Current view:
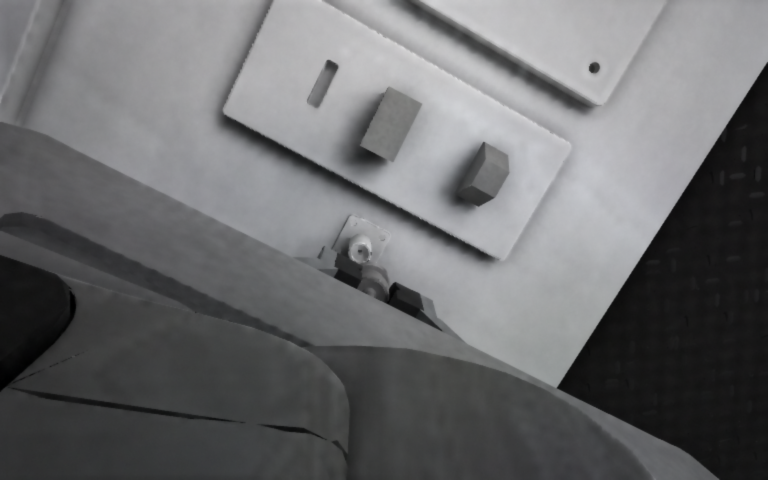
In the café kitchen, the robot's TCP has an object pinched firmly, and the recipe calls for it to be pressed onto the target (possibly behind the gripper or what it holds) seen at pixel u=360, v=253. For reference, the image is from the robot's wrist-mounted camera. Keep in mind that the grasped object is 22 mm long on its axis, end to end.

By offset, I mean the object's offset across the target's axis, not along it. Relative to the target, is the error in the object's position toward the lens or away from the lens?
Away from the lens

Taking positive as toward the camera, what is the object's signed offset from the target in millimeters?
-9.6 mm

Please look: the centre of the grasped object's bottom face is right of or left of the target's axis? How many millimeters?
3.2 mm right

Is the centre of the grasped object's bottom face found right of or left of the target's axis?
right

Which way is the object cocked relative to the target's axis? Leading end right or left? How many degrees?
0.7 degrees right

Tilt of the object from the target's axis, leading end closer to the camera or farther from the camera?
closer

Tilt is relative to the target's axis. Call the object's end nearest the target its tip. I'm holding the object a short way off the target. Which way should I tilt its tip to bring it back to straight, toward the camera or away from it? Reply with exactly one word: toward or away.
away
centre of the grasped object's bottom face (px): x=368, y=280
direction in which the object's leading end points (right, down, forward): [-0.02, -0.27, 0.96]

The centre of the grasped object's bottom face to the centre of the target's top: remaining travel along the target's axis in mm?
Unclear when looking along the axis: roughly 0 to 5 mm. A look from the side would help.
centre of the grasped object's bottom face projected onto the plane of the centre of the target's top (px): x=368, y=279
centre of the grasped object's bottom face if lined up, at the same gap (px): x=359, y=254
